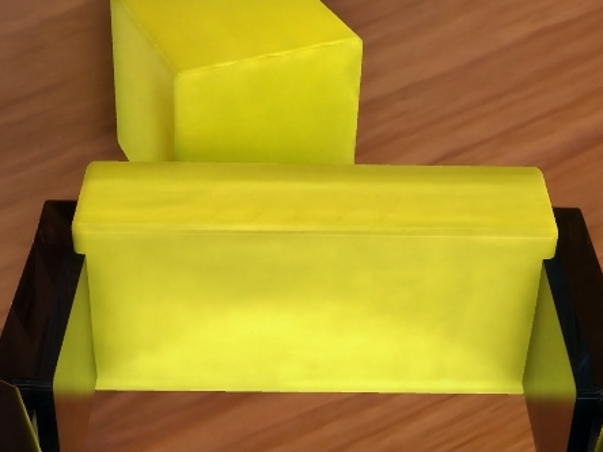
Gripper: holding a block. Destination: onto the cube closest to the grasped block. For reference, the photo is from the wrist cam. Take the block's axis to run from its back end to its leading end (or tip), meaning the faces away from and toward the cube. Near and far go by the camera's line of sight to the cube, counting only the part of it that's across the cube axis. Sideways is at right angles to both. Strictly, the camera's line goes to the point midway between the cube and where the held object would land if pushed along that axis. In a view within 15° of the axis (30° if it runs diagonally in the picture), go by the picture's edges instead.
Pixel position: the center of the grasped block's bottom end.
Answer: [312, 245]

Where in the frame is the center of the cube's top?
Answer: [269, 143]

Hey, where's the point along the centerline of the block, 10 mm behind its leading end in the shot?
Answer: [313, 292]

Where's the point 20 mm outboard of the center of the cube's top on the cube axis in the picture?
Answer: [330, 216]

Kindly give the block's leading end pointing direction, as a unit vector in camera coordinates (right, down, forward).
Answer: [0.00, -0.58, 0.82]

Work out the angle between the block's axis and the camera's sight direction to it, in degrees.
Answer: 38 degrees

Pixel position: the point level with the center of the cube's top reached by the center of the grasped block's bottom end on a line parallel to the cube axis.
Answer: [272, 193]

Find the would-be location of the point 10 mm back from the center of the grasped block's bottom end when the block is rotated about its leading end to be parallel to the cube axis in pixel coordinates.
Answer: [344, 286]

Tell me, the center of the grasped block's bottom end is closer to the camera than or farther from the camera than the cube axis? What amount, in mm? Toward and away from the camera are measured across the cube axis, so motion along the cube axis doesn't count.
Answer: farther, 8 mm

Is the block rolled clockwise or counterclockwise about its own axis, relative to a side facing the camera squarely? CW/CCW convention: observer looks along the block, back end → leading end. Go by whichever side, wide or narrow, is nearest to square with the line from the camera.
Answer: clockwise

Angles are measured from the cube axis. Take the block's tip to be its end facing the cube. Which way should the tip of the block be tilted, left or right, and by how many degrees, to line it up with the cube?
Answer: Left, 22 degrees

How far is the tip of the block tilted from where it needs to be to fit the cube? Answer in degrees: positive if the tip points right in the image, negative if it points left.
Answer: +22°
